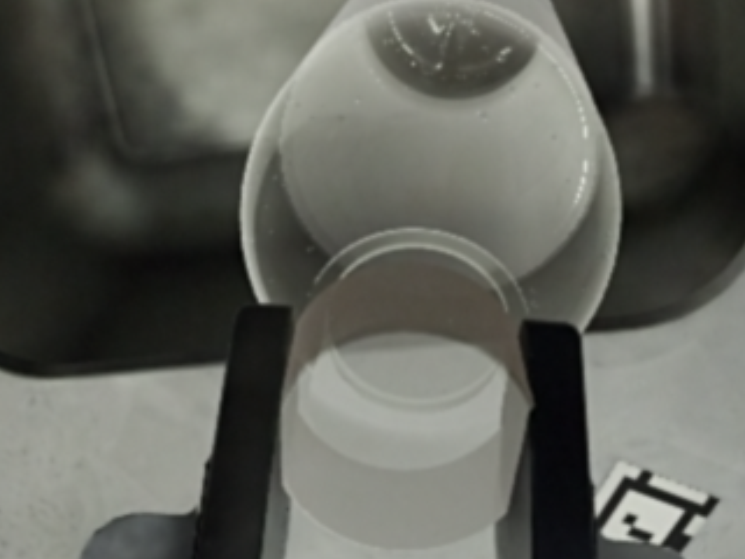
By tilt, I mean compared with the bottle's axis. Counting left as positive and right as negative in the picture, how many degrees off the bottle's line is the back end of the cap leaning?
-4°
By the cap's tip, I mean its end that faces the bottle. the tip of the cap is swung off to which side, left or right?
left
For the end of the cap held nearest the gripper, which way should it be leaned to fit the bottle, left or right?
left
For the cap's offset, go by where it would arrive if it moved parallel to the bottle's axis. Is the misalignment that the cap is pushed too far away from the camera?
No
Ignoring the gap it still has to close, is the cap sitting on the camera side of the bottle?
Yes
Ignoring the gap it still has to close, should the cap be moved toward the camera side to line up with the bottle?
No
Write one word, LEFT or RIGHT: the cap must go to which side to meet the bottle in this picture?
RIGHT
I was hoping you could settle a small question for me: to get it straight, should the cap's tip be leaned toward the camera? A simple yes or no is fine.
Yes
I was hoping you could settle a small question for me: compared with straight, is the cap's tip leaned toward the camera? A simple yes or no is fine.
No
